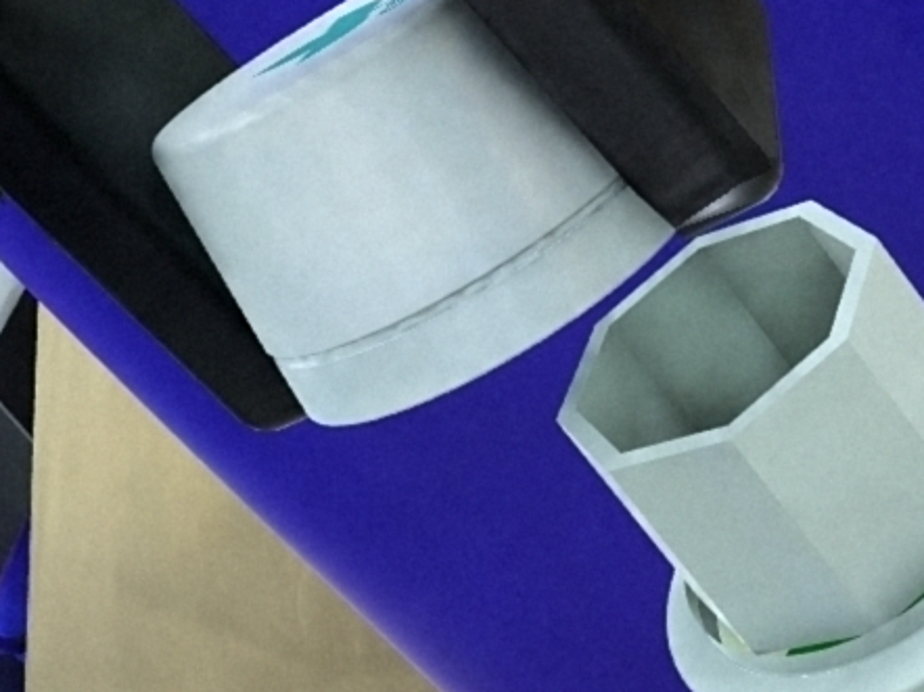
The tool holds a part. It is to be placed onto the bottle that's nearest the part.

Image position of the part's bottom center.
(503, 298)
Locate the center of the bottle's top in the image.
(713, 330)
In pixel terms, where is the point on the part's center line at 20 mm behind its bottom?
(345, 37)
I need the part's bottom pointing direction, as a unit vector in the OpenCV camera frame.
[0.52, 0.85, 0.03]
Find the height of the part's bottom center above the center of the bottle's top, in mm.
11 mm
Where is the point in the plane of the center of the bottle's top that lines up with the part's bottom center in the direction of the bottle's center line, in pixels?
(594, 412)
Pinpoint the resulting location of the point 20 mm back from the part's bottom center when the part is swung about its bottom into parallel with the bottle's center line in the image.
(321, 70)
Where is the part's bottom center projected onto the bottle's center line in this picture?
(623, 213)
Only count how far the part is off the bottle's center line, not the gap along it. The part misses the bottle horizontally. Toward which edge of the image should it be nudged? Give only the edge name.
right
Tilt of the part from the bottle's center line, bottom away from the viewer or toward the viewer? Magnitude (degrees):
toward, 12°
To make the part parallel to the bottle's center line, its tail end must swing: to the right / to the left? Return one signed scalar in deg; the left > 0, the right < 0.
+7
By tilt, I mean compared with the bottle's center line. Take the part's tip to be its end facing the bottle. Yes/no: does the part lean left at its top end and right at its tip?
no
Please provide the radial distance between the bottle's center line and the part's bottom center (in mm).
10 mm
